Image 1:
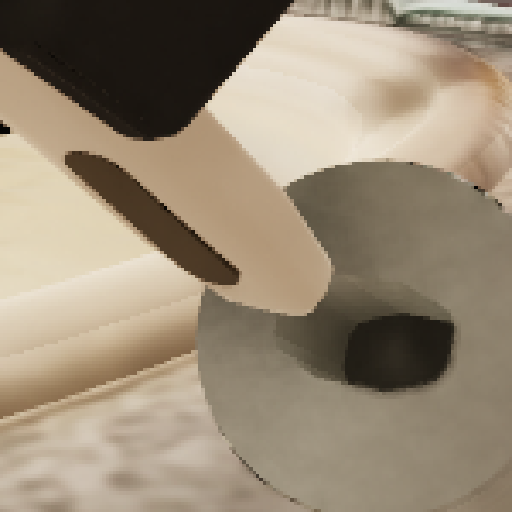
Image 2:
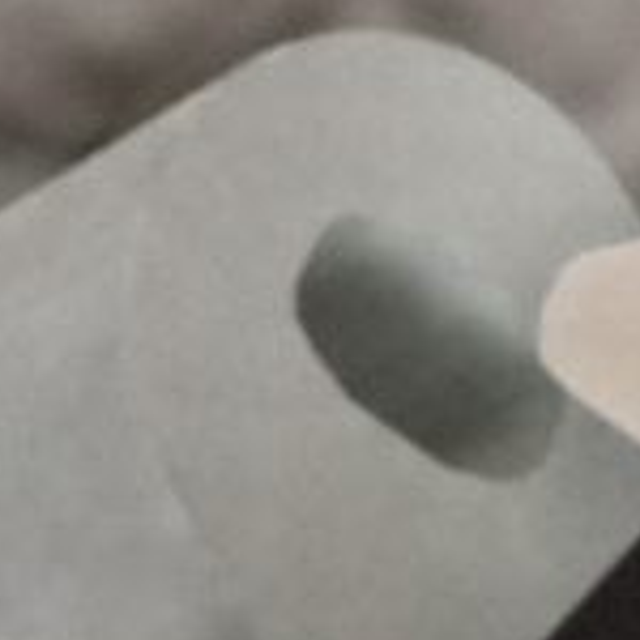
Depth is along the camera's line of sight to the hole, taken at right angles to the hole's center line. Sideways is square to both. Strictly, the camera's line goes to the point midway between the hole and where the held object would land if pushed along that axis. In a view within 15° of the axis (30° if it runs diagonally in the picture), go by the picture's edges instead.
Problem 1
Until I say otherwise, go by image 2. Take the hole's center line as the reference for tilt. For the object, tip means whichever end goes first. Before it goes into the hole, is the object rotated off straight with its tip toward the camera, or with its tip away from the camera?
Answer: It's rotated with its tip away from the camera.

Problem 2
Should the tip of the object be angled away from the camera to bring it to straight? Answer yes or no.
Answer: no

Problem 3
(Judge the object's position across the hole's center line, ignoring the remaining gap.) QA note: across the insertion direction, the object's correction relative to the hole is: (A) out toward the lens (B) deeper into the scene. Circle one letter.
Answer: A

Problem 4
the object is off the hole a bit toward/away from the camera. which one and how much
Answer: away, 1.0 mm

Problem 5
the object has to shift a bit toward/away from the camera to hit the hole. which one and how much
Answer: toward, 1.0 mm

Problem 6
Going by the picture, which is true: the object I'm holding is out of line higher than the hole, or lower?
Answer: lower

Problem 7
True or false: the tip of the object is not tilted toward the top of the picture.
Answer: False

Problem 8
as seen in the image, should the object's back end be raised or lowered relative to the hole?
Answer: it should be raised.
